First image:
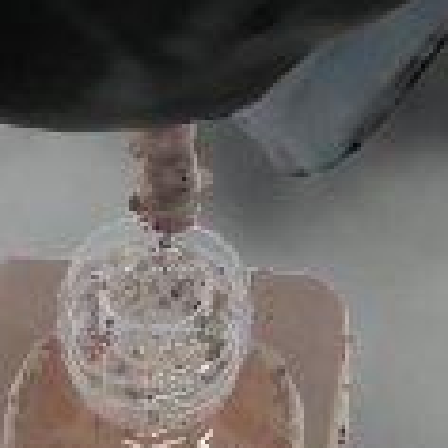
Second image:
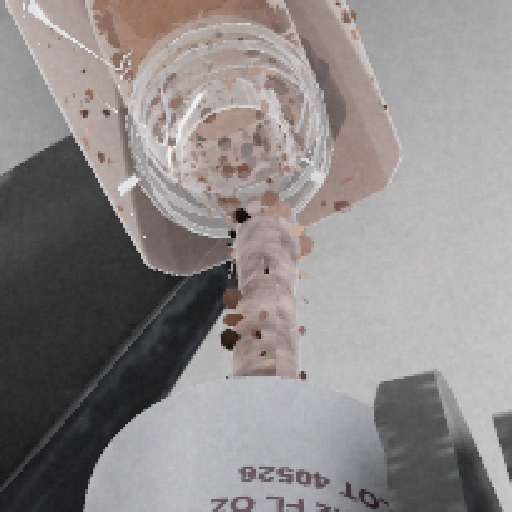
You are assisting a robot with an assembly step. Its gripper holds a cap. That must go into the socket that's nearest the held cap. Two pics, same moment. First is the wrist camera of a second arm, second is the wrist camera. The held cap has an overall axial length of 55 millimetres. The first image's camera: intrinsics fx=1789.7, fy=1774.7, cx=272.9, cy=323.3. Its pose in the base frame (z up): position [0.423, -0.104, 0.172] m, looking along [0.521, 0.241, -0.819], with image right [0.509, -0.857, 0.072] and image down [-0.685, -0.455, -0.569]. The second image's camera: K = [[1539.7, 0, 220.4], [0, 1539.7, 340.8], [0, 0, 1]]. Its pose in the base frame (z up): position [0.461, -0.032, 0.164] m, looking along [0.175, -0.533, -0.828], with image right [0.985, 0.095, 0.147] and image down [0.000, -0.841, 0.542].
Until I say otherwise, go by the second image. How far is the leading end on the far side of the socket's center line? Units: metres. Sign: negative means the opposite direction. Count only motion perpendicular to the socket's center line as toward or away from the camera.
+0.0005
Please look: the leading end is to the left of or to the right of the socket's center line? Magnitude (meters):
0.0006 m right
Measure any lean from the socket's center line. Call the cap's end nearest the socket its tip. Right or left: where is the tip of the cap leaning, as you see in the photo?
right
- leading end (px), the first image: [167, 212]
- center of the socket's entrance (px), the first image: [155, 279]
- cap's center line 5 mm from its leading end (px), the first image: [163, 169]
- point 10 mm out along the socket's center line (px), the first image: [158, 174]
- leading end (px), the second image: [268, 212]
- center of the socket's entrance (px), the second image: [238, 161]
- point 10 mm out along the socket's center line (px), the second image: [268, 245]
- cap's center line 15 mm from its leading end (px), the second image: [264, 371]
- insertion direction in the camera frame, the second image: [-0.15, -0.54, 0.83]
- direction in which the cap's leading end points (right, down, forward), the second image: [0.04, -0.56, 0.83]
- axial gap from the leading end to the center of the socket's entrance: 0.0059 m
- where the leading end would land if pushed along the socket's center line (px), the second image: [250, 164]
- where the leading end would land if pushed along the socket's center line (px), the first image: [164, 273]
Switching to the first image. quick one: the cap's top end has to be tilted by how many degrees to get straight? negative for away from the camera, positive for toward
-10°
